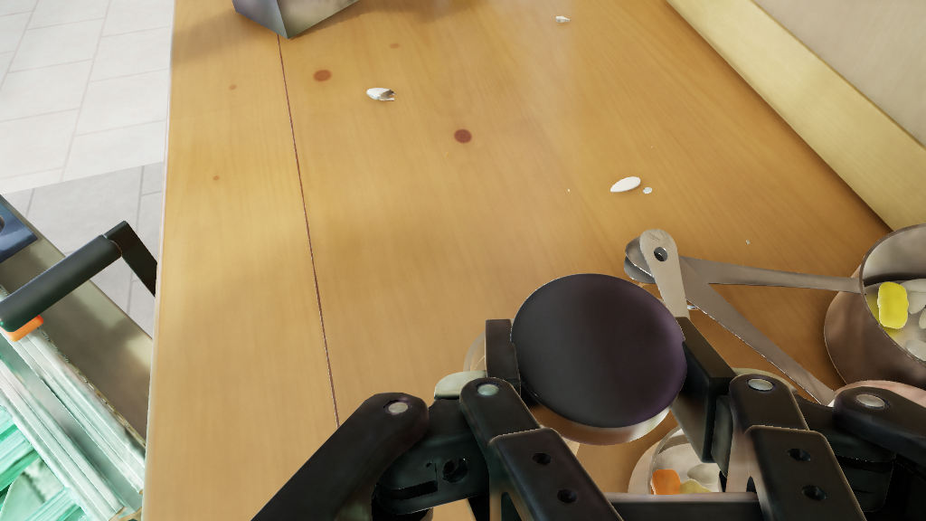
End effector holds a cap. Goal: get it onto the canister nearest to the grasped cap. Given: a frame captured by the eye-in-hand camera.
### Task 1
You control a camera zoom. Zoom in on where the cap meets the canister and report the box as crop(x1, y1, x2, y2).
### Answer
crop(390, 91, 820, 521)
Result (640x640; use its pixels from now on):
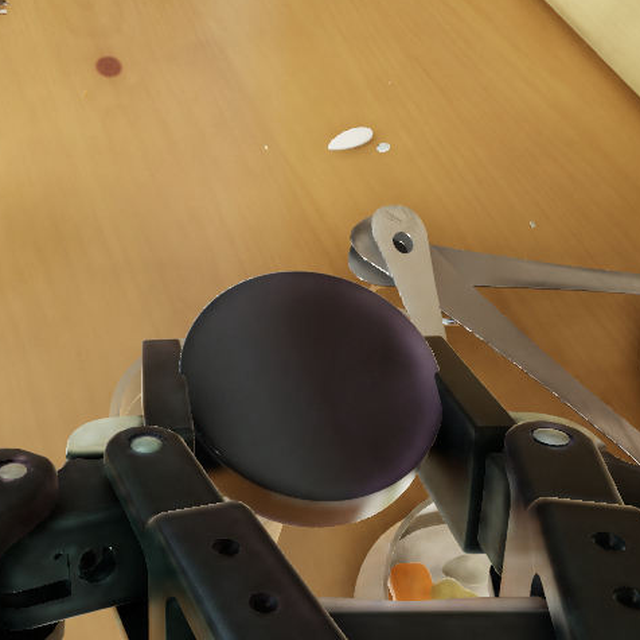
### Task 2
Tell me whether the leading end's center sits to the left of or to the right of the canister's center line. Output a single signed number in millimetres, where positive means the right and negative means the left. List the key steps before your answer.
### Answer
Leading end at (299, 407), canister at (204, 416)
Gap along the axis ≈ 18.3 mm
Pushed straight on, it lands at (287, 452)
Its miss has a component of 88.5 px to the right
Scale that way ≈ 5.12 px/mm
Offset = 88.5 / 5.12 = 17.3 mm
Final answer: +17.3
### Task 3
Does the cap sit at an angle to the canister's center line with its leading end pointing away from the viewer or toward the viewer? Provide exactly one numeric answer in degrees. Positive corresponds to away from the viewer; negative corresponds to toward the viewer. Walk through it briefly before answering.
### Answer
If it were straight, the cap would be seen about 30° from end-on
It's seen about 29° from end-on
Its rear end leans 30 - 29 = 1° toward the viewer, so its leading end points away from the viewer
Final answer: +1
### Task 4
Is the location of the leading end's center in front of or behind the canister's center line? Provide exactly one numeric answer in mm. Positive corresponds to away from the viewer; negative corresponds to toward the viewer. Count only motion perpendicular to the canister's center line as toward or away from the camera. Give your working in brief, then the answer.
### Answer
Leading end at (299, 407), canister at (204, 416)
Gap along the axis ≈ 18.3 mm
Pushed straight on, it lands at (287, 452)
Its miss has a component of 17.8 px toward the viewer
Scale that way ≈ 4.54 px/mm
Offset = 17.8 / 4.54 = 3.9 mm
Final answer: -3.9
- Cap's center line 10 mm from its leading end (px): (307, 379)
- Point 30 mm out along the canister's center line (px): (211, 335)
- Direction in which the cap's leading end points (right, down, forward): [0.04, 0.61, 0.79]
